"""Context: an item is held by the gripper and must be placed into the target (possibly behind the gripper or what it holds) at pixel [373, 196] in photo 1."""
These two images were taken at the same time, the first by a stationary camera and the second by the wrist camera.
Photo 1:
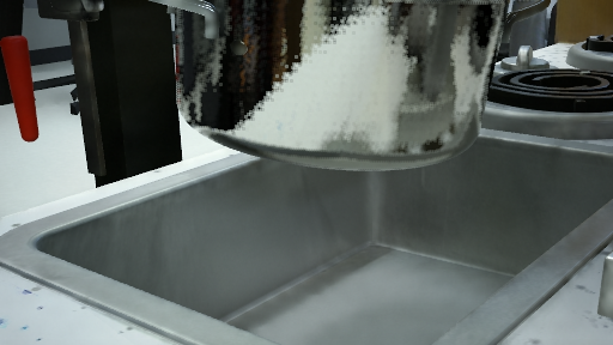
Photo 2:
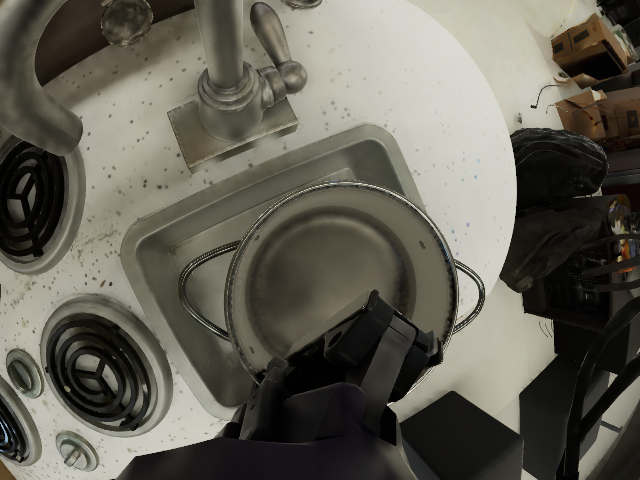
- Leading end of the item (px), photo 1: x=326, y=130
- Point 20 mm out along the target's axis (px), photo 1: x=372, y=149
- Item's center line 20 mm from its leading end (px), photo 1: x=331, y=81
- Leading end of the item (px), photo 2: x=330, y=292
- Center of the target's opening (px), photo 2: x=300, y=275
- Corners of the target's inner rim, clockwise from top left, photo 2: x=130, y=245, x=379, y=134, x=443, y=294, x=224, y=412
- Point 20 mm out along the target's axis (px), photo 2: x=305, y=279
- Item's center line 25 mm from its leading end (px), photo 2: x=338, y=296
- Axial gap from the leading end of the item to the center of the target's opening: 28.3 mm
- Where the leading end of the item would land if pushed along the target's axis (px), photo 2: x=321, y=285
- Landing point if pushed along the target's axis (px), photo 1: x=327, y=197

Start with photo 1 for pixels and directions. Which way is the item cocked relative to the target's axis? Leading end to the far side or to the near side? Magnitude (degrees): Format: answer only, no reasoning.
2° to the far side

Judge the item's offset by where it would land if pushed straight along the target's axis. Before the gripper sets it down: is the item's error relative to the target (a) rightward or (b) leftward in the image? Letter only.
b

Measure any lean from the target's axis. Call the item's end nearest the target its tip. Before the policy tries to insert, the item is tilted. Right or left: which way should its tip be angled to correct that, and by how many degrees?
Right, 7 degrees

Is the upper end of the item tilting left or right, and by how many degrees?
Right, 7 degrees

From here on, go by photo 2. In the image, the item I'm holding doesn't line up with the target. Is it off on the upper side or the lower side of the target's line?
lower

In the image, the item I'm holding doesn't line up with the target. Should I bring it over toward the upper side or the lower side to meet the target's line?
upper
